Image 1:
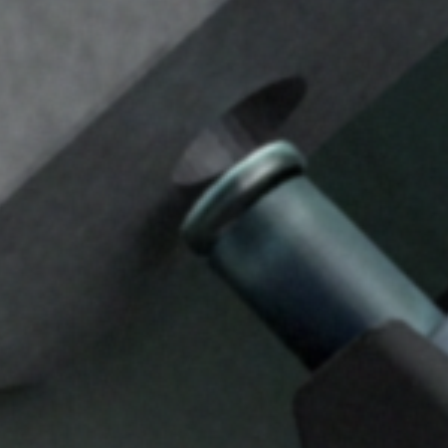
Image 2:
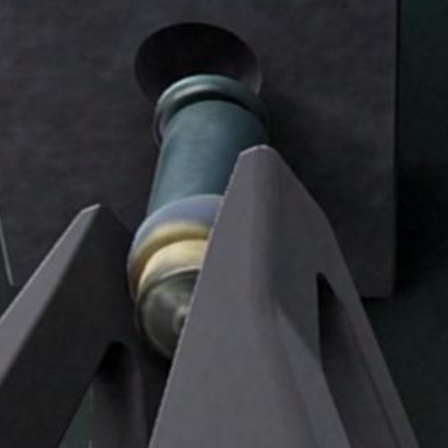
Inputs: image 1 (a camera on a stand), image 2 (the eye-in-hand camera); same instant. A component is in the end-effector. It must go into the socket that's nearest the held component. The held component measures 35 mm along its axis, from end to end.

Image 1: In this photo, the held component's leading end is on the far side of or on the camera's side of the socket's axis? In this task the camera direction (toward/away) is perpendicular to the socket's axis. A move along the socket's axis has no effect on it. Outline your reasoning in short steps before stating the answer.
Image 1: leading end at (234, 190), socket at (241, 131)
Image 2: leading end at (212, 119), socket at (197, 72)
Let g be the gap along the axis, d the offset away from image 1's camera, and s the offset to the right in image 1
s ≈ -4.0 mm
In image 1 it looks 4.1 mm out along the axis: 0.96 g + 0.28 d = 4.1
In image 2 it looks 2.5 mm across the axis (right is positive): 1.0 d + 0.07 s = 2.5
Solving: g = 3.5 mm, d = 2.8 mm
Answer: Far side

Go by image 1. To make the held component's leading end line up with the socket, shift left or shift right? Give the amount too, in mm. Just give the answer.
Right, 4.0 mm
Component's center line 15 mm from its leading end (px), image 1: (336, 301)
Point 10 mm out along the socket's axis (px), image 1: (303, 210)
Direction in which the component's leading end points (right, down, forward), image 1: [-0.67, -0.72, 0.18]
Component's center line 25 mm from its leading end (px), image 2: (196, 263)
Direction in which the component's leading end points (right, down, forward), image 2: [0.10, -0.48, 0.87]
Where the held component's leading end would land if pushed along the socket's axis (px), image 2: (214, 99)
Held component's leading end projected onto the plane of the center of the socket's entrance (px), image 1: (213, 163)
